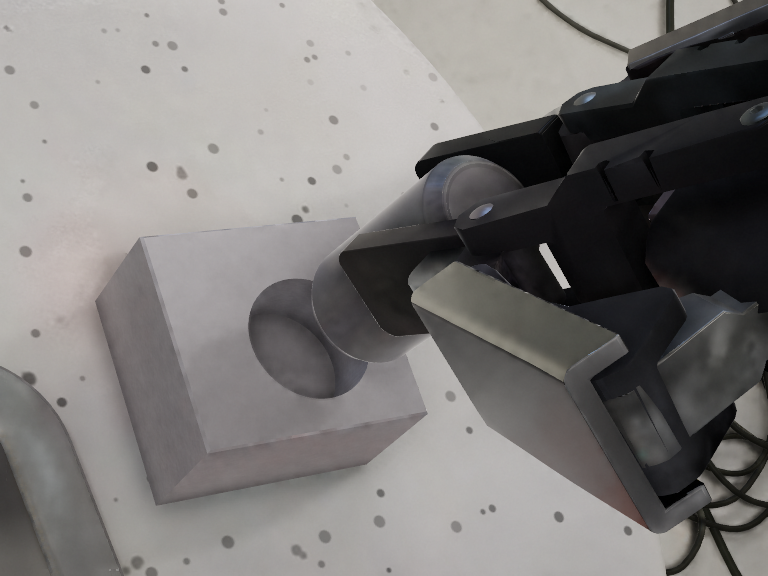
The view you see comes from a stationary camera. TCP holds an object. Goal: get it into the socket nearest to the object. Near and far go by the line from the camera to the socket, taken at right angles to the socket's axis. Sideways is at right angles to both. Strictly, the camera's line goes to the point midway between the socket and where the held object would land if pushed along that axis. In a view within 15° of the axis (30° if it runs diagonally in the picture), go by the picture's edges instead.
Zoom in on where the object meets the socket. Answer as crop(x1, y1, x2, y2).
crop(180, 220, 440, 480)
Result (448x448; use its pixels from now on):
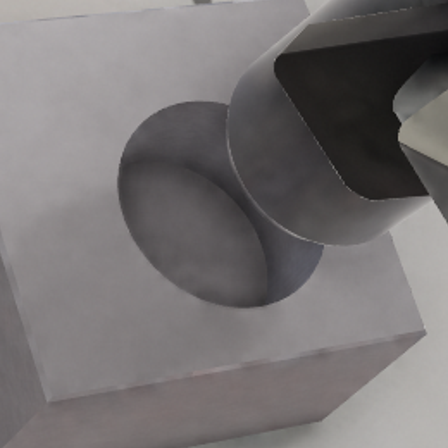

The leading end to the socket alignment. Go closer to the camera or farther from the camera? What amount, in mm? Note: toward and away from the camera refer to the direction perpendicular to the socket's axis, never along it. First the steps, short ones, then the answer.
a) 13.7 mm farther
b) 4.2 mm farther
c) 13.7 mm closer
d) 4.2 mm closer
Leading end at (307, 156), socket at (223, 202)
Gap along the axis ≈ 14.5 mm
Pushed straight in, it lands at (260, 203)
Its miss has a component of 25.3 px farther from the camera
Scale that way ≈ 6.01 px/mm
Offset = 25.3 / 6.01 = 4.2 mm
Answer: d

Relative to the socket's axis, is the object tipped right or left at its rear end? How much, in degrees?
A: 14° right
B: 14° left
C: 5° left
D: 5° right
D

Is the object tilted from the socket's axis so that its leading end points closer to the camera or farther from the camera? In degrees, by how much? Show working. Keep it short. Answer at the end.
If it were straight, the object would be seen about 38° from end-on
It's seen about 37° from end-on
Its rear end leans 38 - 37 = 1° closer to the camera, so its leading end points farther from the camera
Answer: 1° farther

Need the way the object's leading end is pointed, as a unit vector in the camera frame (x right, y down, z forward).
[-0.49, 0.37, 0.79]

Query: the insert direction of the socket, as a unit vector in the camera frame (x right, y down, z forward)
[-0.45, 0.45, 0.77]

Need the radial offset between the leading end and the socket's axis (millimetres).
5.5
